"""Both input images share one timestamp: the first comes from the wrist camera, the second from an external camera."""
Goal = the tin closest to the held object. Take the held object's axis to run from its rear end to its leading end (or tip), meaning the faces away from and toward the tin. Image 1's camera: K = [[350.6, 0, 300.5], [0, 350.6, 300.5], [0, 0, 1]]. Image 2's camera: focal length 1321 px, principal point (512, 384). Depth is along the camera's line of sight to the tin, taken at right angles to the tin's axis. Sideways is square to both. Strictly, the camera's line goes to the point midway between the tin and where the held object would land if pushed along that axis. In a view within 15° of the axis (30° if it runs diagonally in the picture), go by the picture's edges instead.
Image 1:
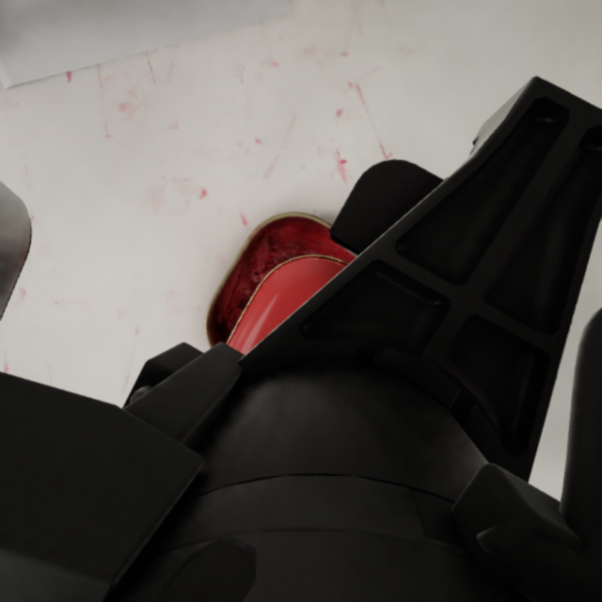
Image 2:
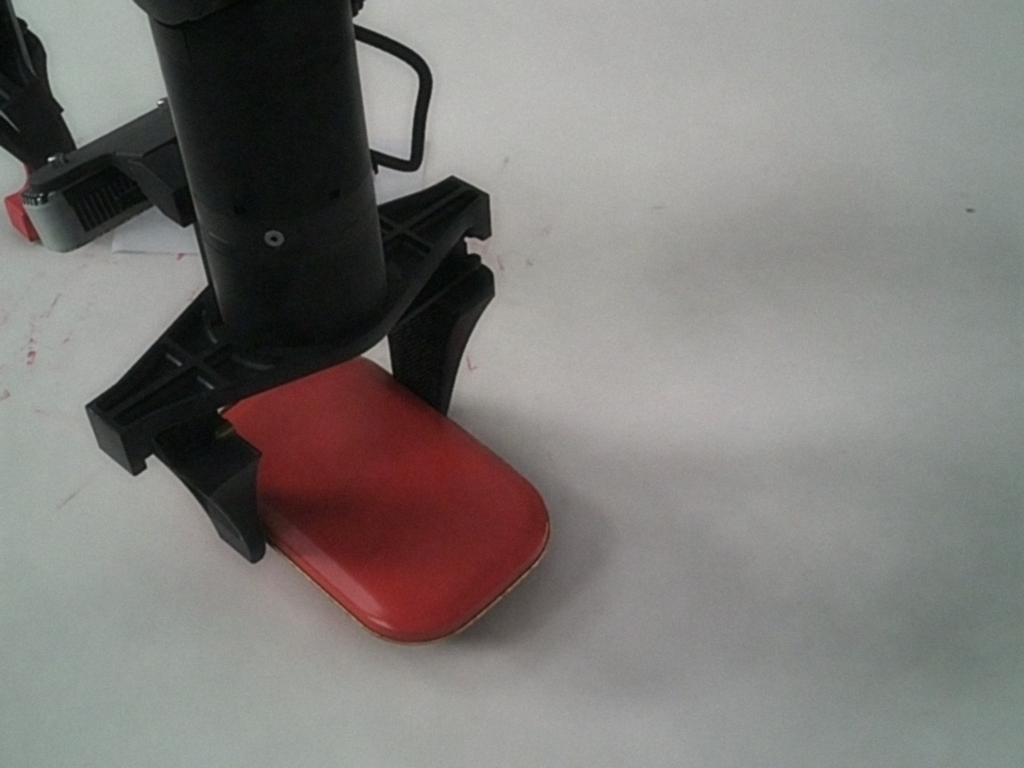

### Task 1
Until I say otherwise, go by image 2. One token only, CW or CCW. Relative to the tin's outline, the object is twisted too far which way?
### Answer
CCW
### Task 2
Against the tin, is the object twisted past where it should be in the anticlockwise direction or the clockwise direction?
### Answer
anticlockwise
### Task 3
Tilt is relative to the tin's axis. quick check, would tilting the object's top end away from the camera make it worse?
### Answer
no
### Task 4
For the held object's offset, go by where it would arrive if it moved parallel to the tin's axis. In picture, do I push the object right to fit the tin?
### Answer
No
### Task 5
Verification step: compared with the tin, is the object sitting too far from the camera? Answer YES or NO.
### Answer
NO
